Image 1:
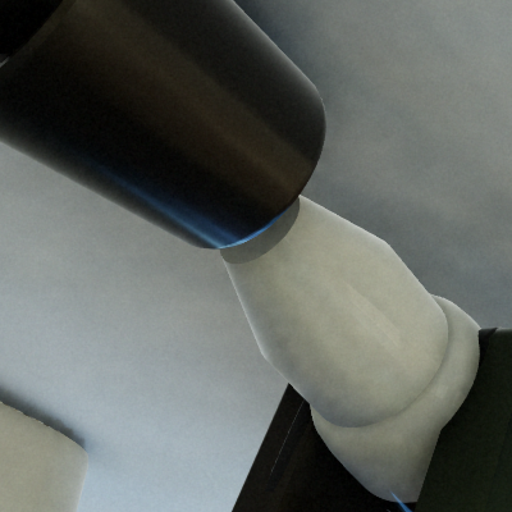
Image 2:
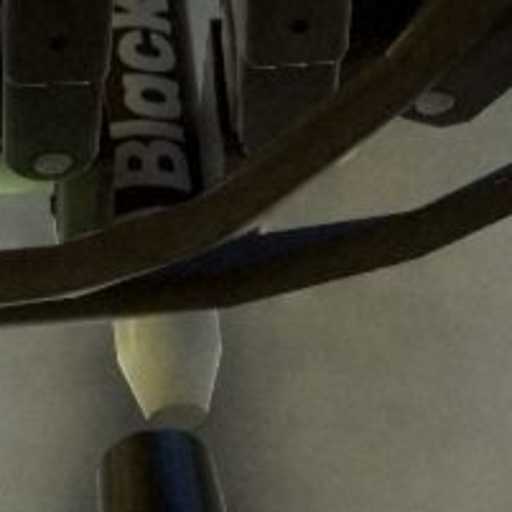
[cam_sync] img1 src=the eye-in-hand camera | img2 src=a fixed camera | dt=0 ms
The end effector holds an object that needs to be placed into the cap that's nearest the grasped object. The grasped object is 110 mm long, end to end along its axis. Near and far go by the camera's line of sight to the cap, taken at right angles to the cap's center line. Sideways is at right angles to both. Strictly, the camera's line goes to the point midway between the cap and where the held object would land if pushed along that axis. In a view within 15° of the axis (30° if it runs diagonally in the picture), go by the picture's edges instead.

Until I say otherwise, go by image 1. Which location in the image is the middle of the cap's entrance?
x=249, y=161

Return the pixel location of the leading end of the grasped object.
x=259, y=225

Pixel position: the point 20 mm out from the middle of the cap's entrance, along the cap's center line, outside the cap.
x=398, y=274

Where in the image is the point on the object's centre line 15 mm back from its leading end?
x=356, y=334

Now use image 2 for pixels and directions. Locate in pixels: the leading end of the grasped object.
x=177, y=417

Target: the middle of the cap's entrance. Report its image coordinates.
x=154, y=464

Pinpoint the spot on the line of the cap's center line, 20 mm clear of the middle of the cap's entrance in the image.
x=138, y=351

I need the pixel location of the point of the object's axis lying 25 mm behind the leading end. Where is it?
x=158, y=258

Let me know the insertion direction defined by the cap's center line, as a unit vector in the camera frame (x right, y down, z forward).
[0.13, 0.79, -0.60]

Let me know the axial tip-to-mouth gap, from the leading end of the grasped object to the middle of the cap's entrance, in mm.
6.1

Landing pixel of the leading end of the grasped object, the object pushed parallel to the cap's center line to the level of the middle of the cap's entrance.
x=182, y=453

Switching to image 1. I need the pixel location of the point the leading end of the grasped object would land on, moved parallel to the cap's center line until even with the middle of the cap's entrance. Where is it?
x=208, y=189

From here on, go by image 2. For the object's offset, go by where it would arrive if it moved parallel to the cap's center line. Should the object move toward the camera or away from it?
away

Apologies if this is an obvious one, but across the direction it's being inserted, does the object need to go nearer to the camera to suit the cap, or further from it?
further

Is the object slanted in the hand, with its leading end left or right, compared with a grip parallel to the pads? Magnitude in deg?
0°

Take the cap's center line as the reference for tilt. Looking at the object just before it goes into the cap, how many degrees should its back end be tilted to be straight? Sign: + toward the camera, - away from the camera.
-12°

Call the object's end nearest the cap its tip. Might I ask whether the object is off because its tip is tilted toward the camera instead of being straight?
No

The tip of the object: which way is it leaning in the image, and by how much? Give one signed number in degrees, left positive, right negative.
2°
